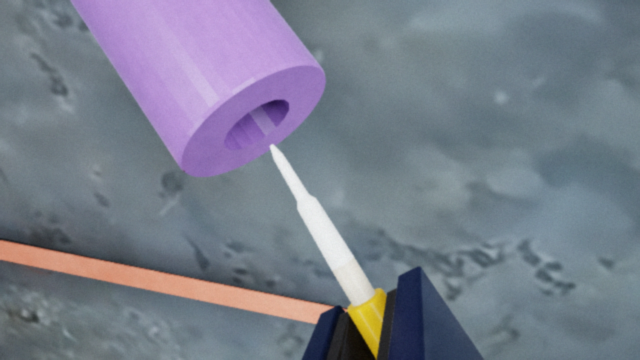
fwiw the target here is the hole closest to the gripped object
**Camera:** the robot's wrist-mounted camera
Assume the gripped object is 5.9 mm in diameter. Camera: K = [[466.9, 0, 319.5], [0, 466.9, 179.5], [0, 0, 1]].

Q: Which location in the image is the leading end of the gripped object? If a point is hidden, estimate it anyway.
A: (271, 145)
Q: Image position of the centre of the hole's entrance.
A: (257, 125)
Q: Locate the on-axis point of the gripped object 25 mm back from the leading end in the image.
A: (360, 292)
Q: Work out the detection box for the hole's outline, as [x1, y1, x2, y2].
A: [223, 99, 289, 150]
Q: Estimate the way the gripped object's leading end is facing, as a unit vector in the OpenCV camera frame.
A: [-0.52, -0.86, 0.03]
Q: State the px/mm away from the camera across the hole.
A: 2.4
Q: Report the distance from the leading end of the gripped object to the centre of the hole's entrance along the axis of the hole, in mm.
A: 5.0 mm
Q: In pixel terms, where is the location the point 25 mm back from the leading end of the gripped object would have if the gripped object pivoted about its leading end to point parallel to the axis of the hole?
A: (374, 288)
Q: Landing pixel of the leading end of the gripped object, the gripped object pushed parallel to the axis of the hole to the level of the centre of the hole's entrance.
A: (252, 119)
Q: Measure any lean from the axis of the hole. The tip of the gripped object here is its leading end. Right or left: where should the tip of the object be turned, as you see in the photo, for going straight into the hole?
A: left
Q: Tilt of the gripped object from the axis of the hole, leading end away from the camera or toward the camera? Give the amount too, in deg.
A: Toward, 11 deg
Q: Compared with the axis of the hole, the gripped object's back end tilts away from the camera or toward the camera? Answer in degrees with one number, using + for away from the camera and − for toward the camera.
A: 11
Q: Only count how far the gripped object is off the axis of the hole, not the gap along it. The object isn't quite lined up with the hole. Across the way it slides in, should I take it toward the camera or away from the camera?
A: away
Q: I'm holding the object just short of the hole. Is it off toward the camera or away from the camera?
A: It's off toward the camera.
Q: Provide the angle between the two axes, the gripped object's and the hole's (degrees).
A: 11 deg
